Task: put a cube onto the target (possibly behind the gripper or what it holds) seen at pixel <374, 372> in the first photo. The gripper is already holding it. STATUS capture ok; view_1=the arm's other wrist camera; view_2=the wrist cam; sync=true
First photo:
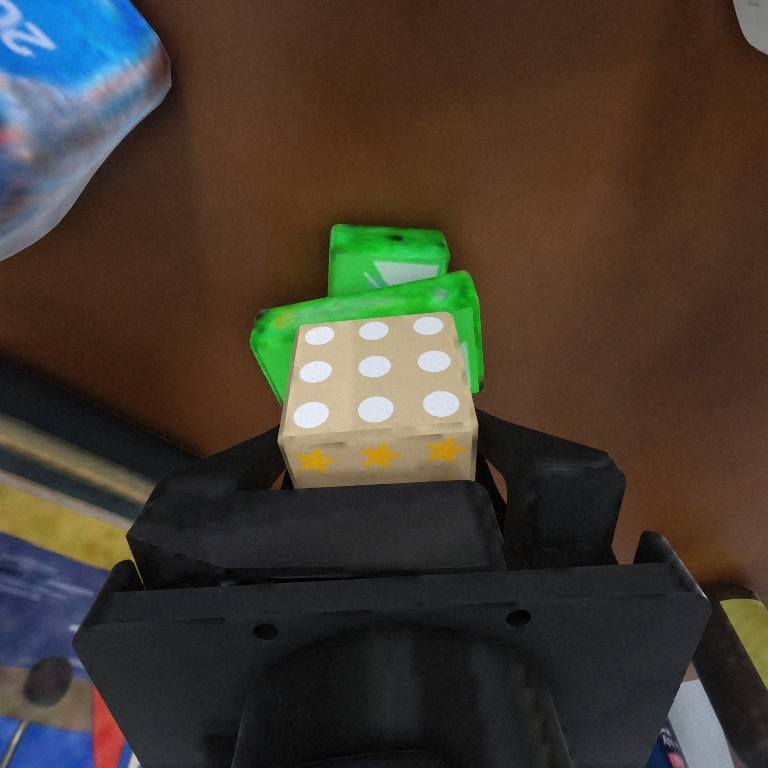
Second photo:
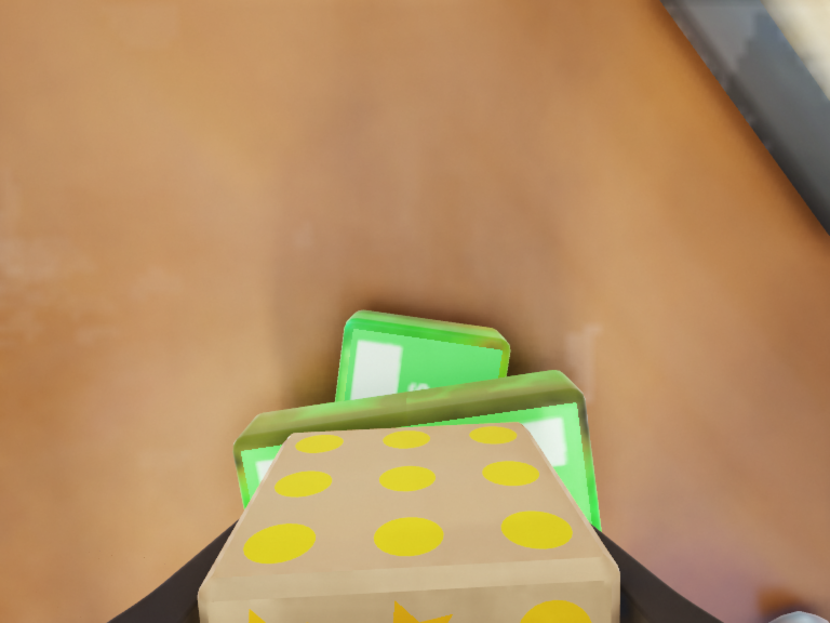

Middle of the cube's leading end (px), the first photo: [380, 373]
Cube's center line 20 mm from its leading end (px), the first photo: [382, 411]
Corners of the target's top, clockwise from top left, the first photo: [250, 345], [477, 302], [484, 395], [291, 428]
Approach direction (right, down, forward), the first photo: [-0.05, -0.68, 0.73]
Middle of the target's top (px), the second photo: [421, 511]
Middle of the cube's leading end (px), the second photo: [411, 536]
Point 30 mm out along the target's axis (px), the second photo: [424, 594]
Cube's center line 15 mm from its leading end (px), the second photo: [412, 578]
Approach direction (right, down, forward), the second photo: [-0.01, -0.14, 0.99]
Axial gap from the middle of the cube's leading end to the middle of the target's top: 4.9 mm
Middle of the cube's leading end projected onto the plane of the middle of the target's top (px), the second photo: [411, 525]
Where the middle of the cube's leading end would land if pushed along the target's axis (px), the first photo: [380, 365]
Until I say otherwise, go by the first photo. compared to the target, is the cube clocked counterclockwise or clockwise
clockwise
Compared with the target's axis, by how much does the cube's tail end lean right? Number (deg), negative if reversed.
-1
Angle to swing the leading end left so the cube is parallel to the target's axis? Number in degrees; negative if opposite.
+1
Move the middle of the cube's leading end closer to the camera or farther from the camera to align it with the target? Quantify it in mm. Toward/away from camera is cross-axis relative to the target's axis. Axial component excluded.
3.7 mm farther
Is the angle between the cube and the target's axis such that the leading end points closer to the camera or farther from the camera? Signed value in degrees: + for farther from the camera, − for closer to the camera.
0
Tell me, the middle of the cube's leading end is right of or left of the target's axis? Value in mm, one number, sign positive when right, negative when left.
+2.3
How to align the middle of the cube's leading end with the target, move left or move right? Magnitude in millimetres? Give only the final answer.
2.3 mm left
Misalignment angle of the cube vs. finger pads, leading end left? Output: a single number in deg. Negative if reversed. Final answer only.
0
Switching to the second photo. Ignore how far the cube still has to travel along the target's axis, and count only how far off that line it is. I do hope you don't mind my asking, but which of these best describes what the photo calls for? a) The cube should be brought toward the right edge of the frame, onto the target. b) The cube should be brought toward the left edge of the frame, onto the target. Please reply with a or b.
a
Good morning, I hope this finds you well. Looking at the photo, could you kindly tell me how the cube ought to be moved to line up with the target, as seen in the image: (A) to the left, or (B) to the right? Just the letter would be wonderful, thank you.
B
